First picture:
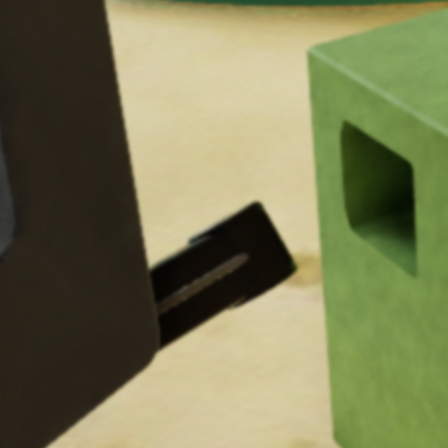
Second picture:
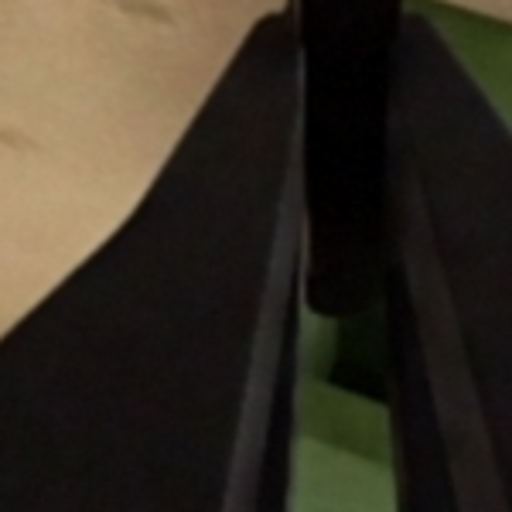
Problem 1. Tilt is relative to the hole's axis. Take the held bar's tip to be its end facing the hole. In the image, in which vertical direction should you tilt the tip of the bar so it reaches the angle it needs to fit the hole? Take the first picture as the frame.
Down

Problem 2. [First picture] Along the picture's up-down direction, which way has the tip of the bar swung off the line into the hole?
Upward

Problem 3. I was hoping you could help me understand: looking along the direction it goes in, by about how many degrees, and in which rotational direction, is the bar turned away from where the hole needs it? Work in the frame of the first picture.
33° counterclockwise

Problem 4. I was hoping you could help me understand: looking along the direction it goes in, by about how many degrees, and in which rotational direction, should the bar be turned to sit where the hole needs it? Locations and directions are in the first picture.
33° clockwise

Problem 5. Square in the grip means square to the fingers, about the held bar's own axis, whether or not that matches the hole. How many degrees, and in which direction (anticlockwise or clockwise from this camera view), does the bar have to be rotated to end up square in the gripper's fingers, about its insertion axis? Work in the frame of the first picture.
12°, clockwise

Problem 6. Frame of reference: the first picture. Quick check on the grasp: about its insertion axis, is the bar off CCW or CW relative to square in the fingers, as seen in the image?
CCW

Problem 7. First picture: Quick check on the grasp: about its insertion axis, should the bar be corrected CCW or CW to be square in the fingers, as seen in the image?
CW

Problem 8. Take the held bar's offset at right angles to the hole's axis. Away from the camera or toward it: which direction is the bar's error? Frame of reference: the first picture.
Toward the camera.
